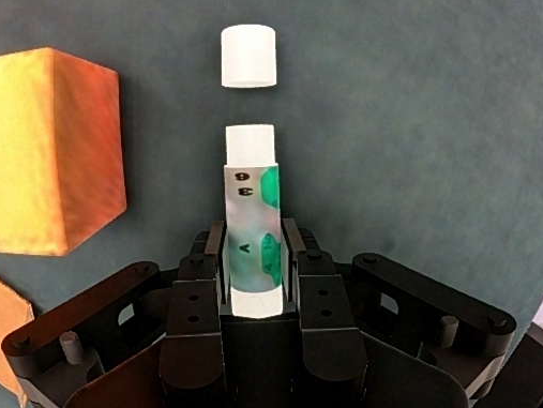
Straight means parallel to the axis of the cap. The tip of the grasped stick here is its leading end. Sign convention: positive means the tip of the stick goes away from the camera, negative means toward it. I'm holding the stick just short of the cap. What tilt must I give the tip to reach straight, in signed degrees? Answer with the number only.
-3.6
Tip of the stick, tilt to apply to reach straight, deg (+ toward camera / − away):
3.6°
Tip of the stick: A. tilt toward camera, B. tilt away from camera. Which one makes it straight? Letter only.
A
